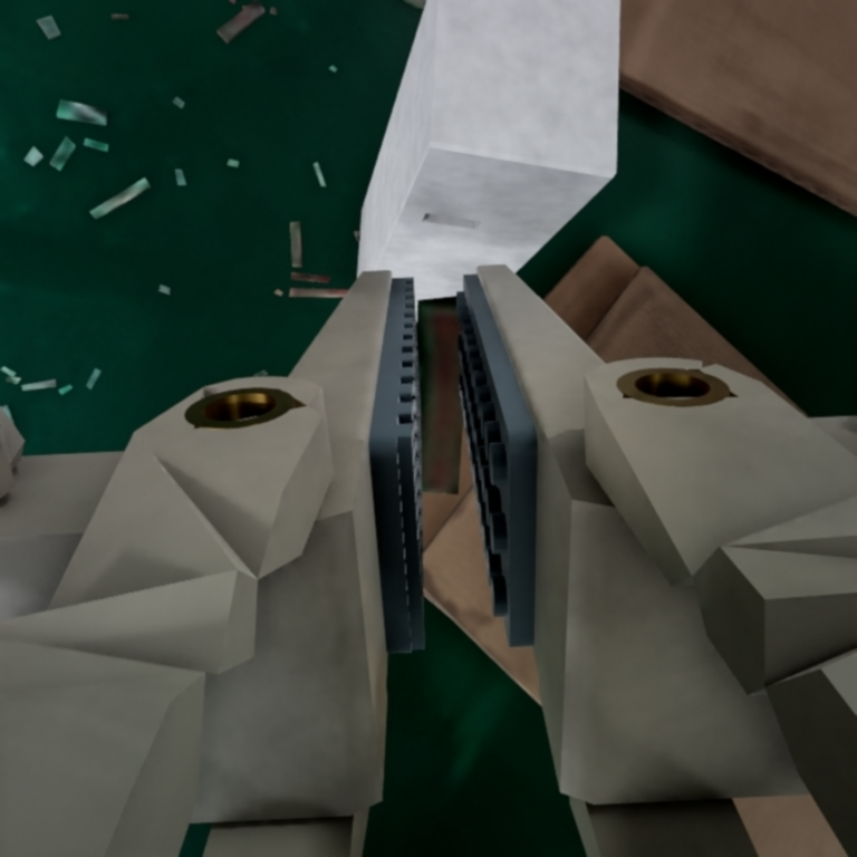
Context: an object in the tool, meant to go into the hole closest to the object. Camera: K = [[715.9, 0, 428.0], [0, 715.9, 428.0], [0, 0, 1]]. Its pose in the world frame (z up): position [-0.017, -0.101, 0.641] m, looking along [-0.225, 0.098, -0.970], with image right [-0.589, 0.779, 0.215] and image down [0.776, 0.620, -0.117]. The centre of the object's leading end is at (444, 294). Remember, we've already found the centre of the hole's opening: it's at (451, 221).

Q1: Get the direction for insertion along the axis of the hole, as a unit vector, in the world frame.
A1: [-0.83, -0.56, 0.00]
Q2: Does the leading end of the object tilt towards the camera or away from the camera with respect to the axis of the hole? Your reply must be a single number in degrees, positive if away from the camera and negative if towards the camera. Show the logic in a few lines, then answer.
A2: Leading end at (444, 294)
20 mm back along its center line: (437, 428)
If it were straight, that would be at (437, 427)
The difference has a component of 1.8 px away from the camera
At about 0.91 px/mm, that's 1.8 / 0.91 = 2.0 mm
Its tail end leans asin(2.0 / 20) = 6° that way, so its leading end points towards the camera
So: -6
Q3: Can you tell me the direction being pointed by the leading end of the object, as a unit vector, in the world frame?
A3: [-0.81, -0.57, 0.09]
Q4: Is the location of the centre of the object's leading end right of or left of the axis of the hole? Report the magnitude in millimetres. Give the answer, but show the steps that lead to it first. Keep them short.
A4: Leading end at (444, 294), hole at (451, 221)
Gap along the axis ≈ 11.4 mm
Pushed straight in, it lands at (448, 221)
Its miss has a component of 3.0 px left
Scale that way ≈ 6.64 px/mm
Offset = 3.0 / 6.64 = 0.5 mm
So: left, 0.5 mm
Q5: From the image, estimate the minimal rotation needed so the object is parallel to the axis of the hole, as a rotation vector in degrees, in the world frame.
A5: [3, -5, -1]
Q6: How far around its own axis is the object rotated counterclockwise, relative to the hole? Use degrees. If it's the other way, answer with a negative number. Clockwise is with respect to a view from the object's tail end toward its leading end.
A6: 12
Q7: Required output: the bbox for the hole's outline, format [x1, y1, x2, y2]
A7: [421, 213, 481, 229]
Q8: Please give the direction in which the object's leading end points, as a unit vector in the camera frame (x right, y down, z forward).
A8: [0.05, -1.00, 0.03]
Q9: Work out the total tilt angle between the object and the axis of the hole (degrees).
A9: 6°
